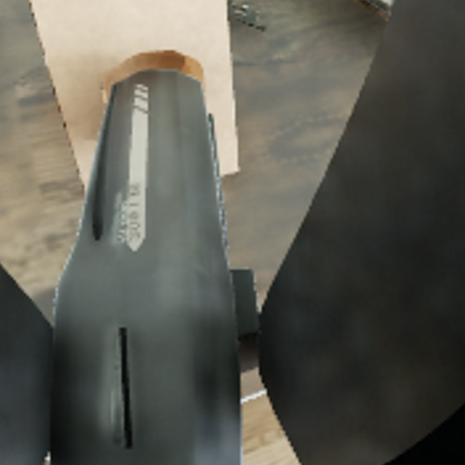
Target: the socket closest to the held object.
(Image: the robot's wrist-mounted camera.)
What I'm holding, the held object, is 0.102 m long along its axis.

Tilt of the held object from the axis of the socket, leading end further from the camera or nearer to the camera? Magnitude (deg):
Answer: nearer, 1°

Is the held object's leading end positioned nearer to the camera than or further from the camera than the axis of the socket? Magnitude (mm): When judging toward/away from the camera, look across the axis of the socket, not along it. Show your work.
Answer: Leading end at (157, 104), socket at (152, 97)
Gap along the axis ≈ 4.8 mm
Pushed straight in, it lands at (154, 94)
Its miss has a component of 2.2 px nearer to the camera
Scale that way ≈ 2.85 px/mm
Offset = 2.2 / 2.85 = 0.8 mm
So: nearer, 0.8 mm

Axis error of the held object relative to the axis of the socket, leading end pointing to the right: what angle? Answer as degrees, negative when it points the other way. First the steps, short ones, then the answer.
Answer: Leading end at (157, 104)
50 mm back along its center line: (157, 255)
If it were straight, that would be at (207, 239)
The difference has a component of 53.3 px to the left
At about 4.77 px/mm, that's 53.3 / 4.77 = 11.2 mm
Its rear end leans asin(11.2 / 50) = 13° that way, so its leading end points to the right
So: 13
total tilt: 13°
